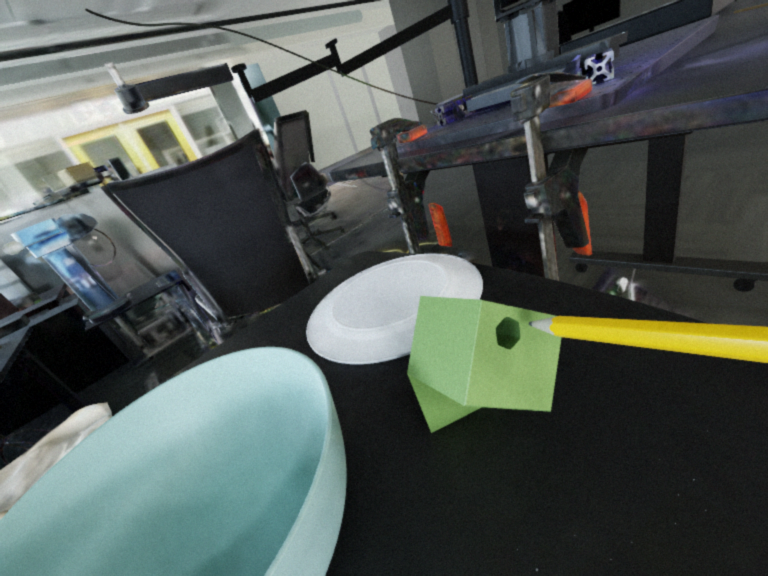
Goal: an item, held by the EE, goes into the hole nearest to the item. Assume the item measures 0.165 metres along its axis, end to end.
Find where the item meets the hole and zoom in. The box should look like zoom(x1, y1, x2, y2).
zoom(480, 260, 600, 380)
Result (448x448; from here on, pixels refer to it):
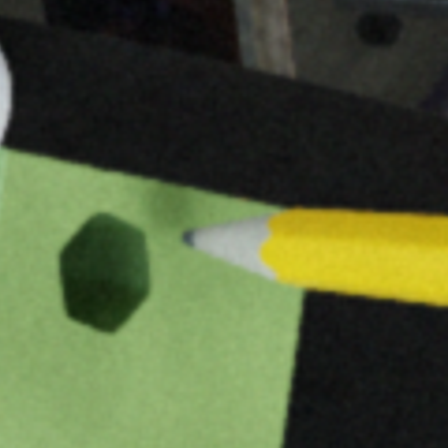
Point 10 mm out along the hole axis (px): x=175, y=285
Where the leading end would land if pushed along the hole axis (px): x=156, y=233

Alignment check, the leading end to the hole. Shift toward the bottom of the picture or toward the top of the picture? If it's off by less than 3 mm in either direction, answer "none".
Down

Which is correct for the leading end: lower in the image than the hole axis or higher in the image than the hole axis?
Higher
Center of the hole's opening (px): x=105, y=272
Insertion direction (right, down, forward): [-0.37, -0.01, 0.93]
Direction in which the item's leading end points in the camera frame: [-0.31, 0.04, 0.95]

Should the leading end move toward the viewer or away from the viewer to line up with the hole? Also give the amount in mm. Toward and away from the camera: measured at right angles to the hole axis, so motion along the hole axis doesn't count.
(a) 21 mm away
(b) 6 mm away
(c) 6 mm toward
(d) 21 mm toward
c

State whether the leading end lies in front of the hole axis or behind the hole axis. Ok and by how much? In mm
Behind, 6 mm
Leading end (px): x=185, y=237

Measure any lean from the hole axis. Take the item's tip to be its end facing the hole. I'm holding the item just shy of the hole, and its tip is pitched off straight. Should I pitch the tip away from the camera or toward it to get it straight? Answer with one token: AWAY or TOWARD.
TOWARD

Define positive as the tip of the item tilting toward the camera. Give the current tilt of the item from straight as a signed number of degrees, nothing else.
-4
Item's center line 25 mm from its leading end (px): x=386, y=255

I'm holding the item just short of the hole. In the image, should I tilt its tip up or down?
Up
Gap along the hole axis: 4 mm
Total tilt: 4°
